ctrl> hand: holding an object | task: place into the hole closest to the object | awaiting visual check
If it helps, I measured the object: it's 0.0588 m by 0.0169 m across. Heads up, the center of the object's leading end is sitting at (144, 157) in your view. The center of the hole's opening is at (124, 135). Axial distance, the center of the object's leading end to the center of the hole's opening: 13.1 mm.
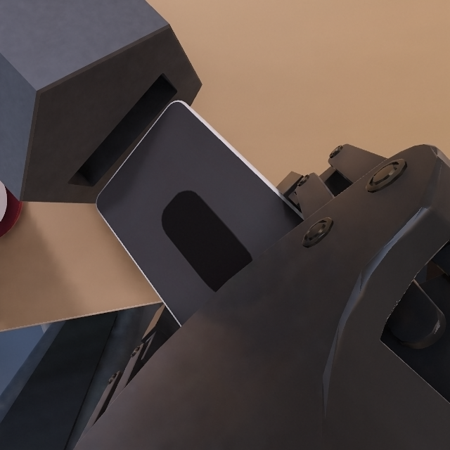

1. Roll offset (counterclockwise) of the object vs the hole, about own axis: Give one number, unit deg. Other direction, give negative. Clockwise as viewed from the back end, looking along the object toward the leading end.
+5
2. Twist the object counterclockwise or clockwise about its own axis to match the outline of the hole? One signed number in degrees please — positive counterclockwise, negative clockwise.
-5
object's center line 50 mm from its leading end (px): (214, 238)
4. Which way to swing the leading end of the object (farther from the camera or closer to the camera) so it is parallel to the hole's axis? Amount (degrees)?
closer, 15 degrees
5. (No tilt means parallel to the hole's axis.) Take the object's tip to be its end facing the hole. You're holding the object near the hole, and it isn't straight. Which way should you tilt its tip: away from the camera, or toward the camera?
toward
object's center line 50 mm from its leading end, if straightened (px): (223, 238)
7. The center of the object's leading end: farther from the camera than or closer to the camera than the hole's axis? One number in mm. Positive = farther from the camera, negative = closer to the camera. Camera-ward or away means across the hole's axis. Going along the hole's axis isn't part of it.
+0.3
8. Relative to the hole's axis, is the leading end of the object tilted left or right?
right
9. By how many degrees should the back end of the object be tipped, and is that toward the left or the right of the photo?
3°, toward the right.
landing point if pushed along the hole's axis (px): (124, 136)
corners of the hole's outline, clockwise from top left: (162, 72), (178, 91), (93, 186), (66, 183)
